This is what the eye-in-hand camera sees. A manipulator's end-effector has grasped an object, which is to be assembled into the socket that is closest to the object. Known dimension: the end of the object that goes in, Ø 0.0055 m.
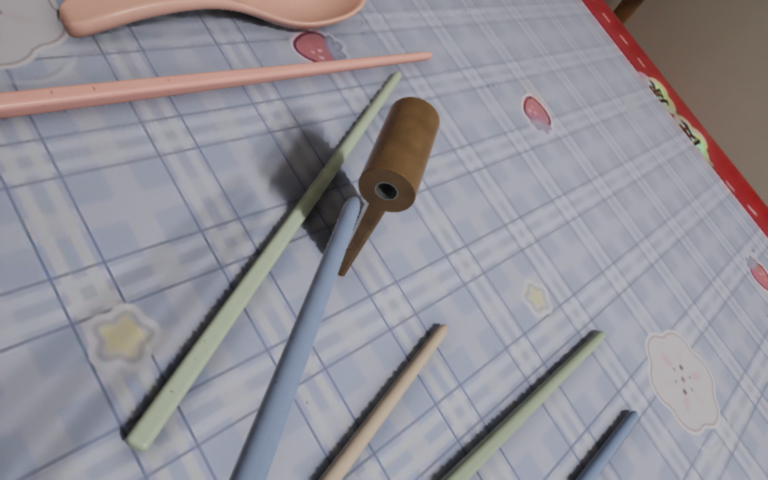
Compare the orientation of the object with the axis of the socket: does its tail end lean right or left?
Right
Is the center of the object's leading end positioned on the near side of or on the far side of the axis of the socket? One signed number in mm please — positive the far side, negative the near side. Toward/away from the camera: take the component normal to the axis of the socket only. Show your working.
Leading end at (355, 198), socket at (386, 191)
Gap along the axis ≈ 8.3 mm
Pushed straight in, it lands at (363, 181)
Its miss has a component of 0.6 px to the near side
Scale that way ≈ 2.08 px/mm
Offset = 0.6 / 2.08 = 0.3 mm
So: -0.3
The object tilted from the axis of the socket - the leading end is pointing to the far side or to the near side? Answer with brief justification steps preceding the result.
If it were straight, the object would be seen about 49° from end-on
It's seen about 35° from end-on
Its tail end leans 49 - 35 = 14° to the near side, so its leading end points to the far side
So: Far side
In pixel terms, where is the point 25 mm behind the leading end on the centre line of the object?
(337, 246)
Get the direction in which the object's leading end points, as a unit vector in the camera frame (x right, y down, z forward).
[0.16, -0.60, 0.78]
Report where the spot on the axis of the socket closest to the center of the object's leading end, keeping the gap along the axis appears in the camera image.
(379, 209)
